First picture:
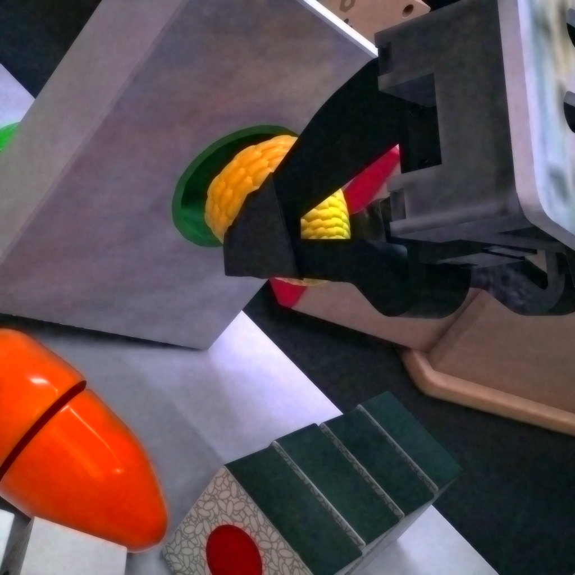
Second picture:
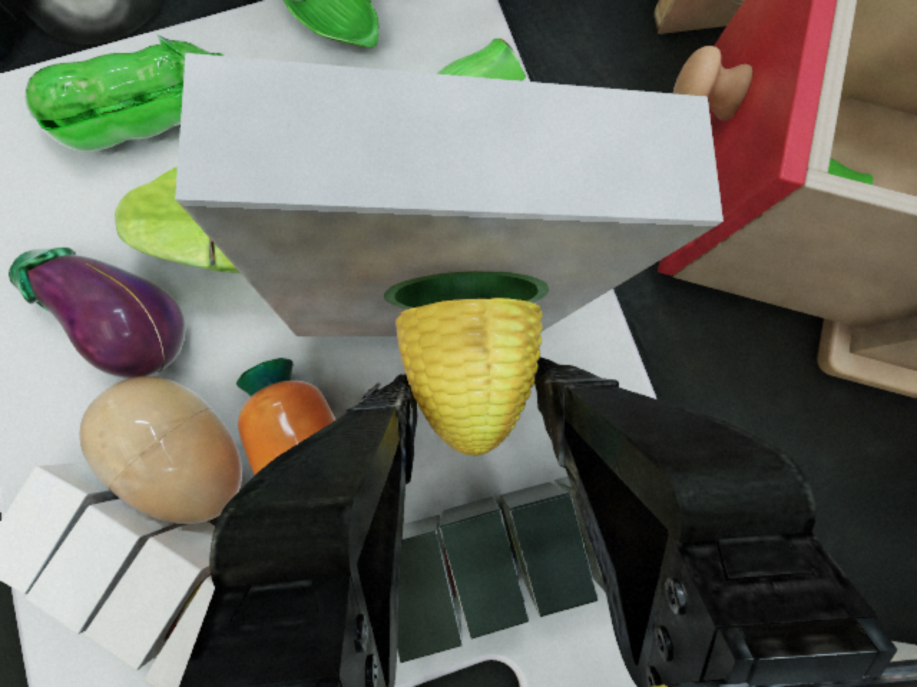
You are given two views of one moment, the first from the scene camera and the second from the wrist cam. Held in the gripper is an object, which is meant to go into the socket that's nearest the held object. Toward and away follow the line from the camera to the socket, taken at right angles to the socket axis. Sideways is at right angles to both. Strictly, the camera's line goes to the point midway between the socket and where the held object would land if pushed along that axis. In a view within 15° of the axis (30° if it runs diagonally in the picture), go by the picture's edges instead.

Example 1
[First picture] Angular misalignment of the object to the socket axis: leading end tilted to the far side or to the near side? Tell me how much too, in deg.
Near side, 1 deg

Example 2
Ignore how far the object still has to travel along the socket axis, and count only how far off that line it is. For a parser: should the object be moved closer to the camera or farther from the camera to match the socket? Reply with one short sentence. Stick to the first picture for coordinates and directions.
It should be moved farther from the camera.

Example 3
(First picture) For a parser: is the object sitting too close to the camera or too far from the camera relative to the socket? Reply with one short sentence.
It is too close to the camera.
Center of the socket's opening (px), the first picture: (242, 187)
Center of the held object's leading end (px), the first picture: (263, 188)
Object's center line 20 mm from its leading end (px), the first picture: (298, 231)
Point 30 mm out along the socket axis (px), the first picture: (291, 250)
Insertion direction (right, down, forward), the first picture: [-0.50, -0.67, 0.54]
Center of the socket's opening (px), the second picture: (466, 295)
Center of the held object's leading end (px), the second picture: (468, 316)
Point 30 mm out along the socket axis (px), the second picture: (469, 398)
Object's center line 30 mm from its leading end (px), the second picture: (474, 424)
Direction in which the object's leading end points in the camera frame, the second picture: [-0.05, -0.98, 0.17]
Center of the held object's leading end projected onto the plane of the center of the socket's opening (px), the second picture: (467, 290)
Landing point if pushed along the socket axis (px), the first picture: (252, 174)

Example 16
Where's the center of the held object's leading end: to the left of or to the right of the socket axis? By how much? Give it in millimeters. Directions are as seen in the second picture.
Right, 0.5 mm

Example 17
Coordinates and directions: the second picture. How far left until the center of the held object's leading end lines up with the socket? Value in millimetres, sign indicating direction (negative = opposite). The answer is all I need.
0.5
